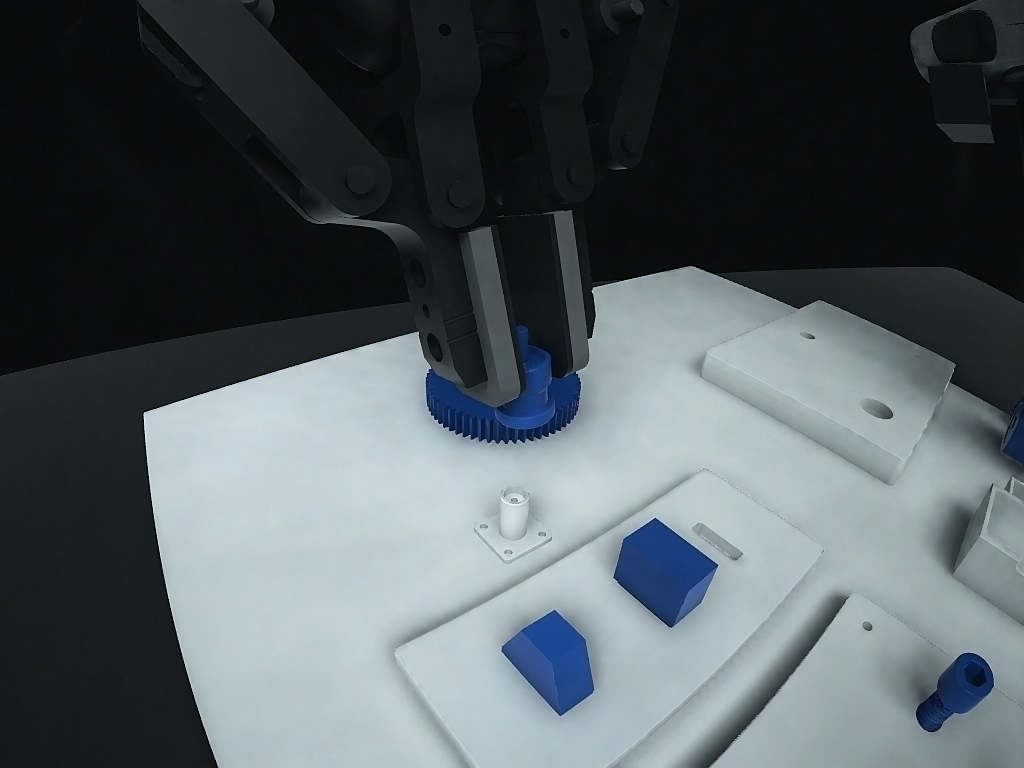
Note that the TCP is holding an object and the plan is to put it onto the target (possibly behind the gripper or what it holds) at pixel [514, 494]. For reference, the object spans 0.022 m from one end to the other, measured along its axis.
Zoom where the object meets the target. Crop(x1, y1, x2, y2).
crop(380, 350, 650, 620)
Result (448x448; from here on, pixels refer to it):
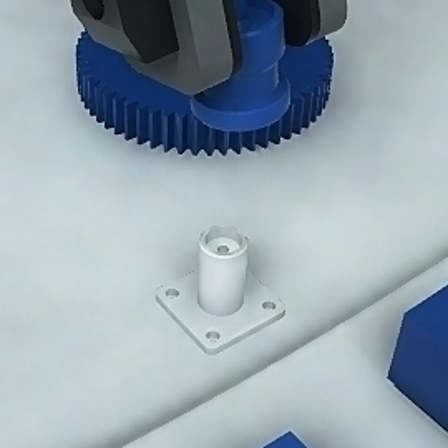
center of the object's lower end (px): [240, 104]
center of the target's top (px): [223, 239]
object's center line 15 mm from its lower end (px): [234, 13]
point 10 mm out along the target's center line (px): [226, 194]
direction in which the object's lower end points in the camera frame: [0.06, 0.86, 0.51]
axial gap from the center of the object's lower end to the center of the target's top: 29.0 mm
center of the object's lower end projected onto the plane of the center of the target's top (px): [231, 249]
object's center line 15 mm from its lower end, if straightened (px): [245, 13]

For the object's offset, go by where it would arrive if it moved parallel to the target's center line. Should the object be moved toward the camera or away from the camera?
away from the camera

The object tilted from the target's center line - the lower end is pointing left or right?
right
